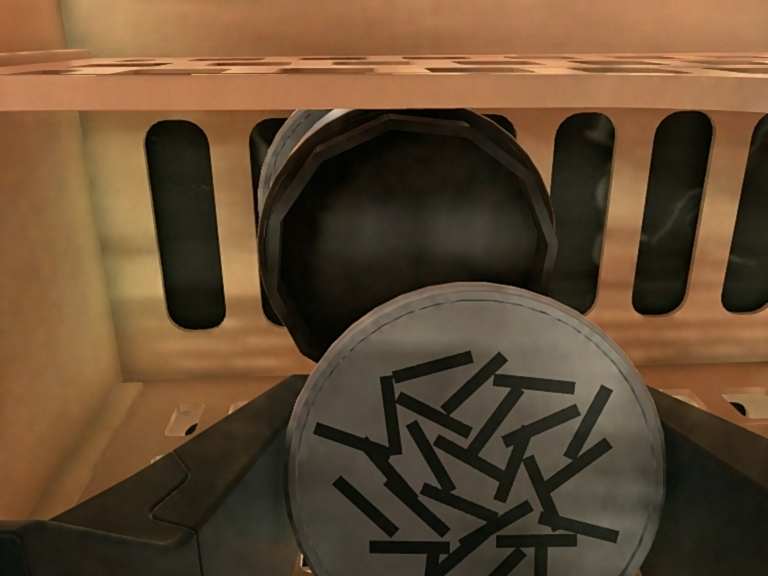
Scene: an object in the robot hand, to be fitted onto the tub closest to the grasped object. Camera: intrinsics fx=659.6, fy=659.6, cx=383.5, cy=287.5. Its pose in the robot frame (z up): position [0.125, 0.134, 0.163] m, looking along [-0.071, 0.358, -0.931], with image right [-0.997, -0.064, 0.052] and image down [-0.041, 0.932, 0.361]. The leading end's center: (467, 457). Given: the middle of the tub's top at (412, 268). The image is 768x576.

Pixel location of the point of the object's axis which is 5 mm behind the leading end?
(471, 468)
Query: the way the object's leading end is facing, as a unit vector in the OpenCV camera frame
[0.01, -0.05, 1.00]
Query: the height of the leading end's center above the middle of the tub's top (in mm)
14
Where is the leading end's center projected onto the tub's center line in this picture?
(423, 307)
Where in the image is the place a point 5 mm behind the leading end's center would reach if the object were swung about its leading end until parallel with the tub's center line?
(474, 480)
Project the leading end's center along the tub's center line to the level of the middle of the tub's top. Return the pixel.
(452, 402)
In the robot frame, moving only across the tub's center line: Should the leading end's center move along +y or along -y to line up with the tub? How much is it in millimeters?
22 mm -y
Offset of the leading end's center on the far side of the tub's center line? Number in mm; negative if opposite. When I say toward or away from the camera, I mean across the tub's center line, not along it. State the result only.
23
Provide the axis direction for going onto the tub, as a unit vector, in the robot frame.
[0.00, 0.00, -1.00]
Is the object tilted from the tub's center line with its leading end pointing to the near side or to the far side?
far side
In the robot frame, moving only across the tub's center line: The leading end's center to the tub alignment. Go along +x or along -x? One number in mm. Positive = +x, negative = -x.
8
